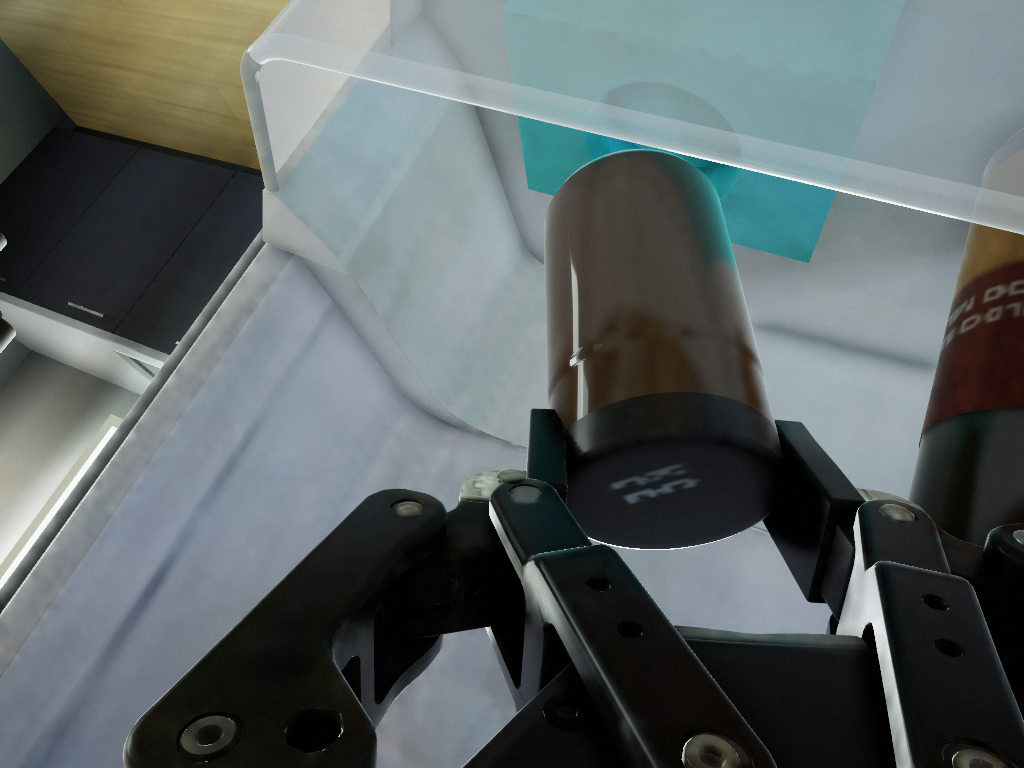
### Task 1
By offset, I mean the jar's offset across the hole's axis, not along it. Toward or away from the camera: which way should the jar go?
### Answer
Away from the camera

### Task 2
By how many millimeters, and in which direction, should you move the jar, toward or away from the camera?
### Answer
5 mm away from the camera

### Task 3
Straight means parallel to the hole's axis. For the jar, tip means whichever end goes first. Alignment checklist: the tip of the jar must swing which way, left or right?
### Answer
right

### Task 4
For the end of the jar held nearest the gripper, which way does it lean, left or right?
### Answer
right

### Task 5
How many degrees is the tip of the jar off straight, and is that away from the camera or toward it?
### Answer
18°, away from the camera
